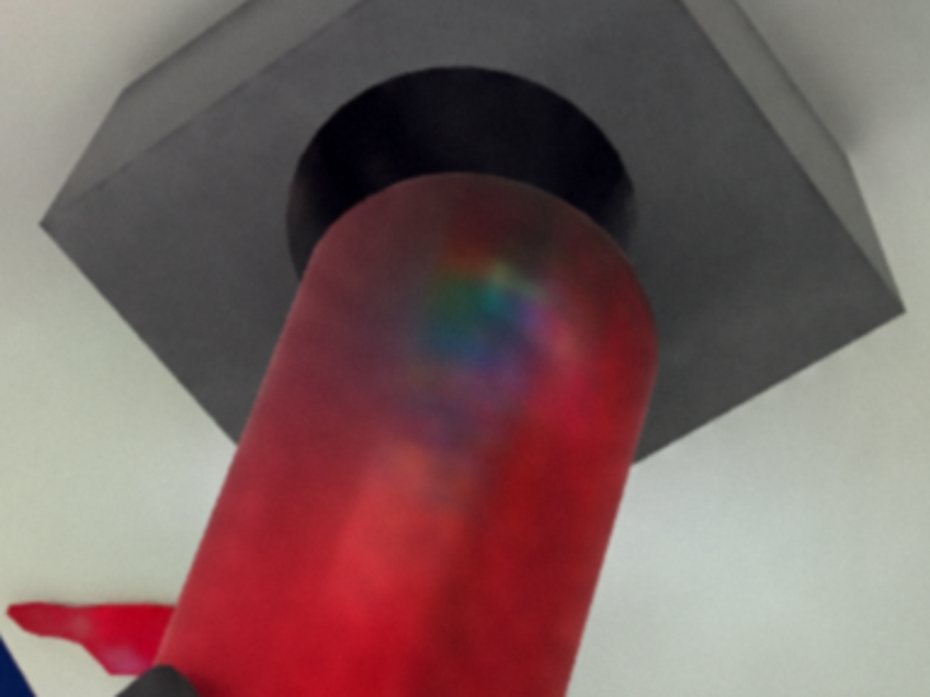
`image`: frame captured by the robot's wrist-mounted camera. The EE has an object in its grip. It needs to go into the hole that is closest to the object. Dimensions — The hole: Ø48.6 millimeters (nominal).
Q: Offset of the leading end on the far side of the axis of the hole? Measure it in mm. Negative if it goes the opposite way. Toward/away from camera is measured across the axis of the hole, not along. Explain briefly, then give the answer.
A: Leading end at x=482, y=314, hole at x=461, y=230
Gap along the axis ≈ 14.0 mm
Pushed straight in, it lands at x=486, y=264
Its miss has a component of 30.7 px to the far side
Scale that way ≈ 6.43 px/mm
Offset = 30.7 / 6.43 = 4.8 mm
=> 4.8
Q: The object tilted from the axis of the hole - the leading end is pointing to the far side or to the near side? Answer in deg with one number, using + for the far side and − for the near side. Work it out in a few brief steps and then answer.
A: If it were straight, the object would be seen about 30° from end-on
It's seen about 40° from end-on
Its rear end leans 40 - 30 = 10° to the far side, so its leading end points to the near side
=> -10
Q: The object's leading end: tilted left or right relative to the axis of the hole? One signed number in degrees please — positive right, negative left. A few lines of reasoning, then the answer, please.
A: Leading end at x=482, y=314
50 mm back along its center line: x=387, y=598
If it were straight, that would be at x=463, y=551
The difference has a component of 72.1 px left
At about 9.44 px/mm, that's 72.1 / 9.44 = 7.6 mm
Its rear end leans asin(7.6 / 50) = 9° that way, so its leading end points right
=> 9
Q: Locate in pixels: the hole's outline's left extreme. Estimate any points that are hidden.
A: x=285, y=213
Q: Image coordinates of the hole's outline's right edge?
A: x=638, y=248
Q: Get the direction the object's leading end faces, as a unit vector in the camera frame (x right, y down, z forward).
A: [0.24, -0.52, 0.82]
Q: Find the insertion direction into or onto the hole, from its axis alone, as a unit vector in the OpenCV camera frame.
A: [0.08, -0.39, 0.92]
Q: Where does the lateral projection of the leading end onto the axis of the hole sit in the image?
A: x=455, y=279
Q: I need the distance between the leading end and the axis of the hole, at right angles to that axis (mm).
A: 6.2
